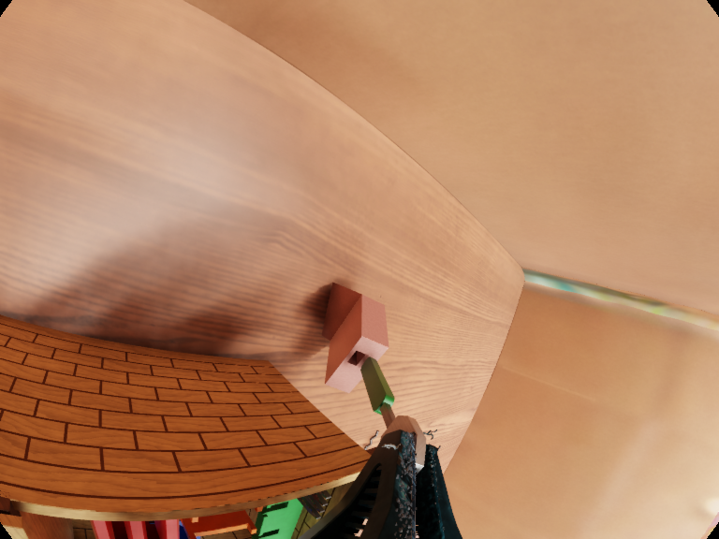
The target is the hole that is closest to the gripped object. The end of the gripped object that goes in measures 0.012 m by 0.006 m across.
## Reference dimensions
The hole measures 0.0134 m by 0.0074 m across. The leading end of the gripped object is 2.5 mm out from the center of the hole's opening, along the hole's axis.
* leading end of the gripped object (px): [367, 363]
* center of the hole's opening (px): [356, 358]
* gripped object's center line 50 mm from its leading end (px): [380, 396]
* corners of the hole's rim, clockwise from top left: [356, 350], [365, 354], [356, 365], [347, 362]
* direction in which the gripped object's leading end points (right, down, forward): [-0.11, -0.06, 0.99]
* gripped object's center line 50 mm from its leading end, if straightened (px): [368, 423]
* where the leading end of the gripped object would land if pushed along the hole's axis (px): [367, 361]
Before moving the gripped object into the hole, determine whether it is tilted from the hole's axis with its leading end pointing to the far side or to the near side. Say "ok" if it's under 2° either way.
far side
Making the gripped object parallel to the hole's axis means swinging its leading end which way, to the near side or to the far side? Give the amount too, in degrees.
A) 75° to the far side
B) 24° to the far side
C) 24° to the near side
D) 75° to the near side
C
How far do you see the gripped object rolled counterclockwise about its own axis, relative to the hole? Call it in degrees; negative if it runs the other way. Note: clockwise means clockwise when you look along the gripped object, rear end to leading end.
-5
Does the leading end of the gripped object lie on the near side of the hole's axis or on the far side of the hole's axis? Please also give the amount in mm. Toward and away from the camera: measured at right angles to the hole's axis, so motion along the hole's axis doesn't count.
far side, 3.0 mm
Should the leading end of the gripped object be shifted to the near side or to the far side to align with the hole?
near side
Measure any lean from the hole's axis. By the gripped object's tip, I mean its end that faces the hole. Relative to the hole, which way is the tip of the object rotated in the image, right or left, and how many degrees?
Left, 7 degrees
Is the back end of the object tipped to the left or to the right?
right
